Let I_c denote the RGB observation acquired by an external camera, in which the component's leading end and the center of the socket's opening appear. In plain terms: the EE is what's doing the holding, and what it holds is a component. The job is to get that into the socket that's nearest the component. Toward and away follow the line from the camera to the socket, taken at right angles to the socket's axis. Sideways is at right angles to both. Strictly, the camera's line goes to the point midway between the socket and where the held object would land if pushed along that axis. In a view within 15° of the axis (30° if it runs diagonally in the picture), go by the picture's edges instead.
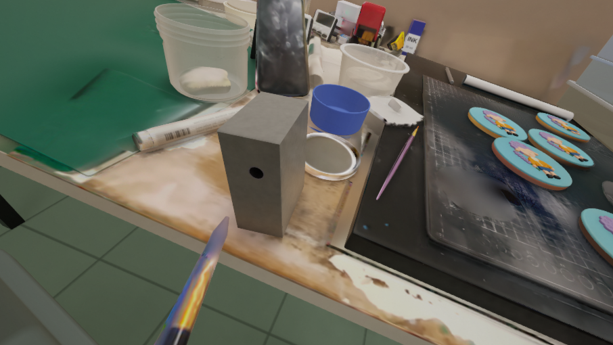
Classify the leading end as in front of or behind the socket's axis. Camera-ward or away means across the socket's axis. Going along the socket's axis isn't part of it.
behind
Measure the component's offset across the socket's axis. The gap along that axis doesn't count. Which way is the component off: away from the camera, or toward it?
away
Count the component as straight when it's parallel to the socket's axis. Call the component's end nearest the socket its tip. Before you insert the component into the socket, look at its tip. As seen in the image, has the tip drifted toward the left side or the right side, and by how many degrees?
The left side, 9 degrees
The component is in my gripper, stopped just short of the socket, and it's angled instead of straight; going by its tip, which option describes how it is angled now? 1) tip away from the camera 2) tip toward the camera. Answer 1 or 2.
1
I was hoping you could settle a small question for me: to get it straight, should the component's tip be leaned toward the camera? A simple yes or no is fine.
Yes
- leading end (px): (227, 217)
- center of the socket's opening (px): (256, 172)
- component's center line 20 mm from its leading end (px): (211, 252)
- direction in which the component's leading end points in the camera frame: [-0.06, -0.55, 0.83]
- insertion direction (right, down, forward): [0.16, -0.58, 0.79]
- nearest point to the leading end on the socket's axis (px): (230, 209)
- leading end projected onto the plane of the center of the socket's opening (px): (252, 180)
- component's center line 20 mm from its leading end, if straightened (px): (202, 253)
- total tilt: 13°
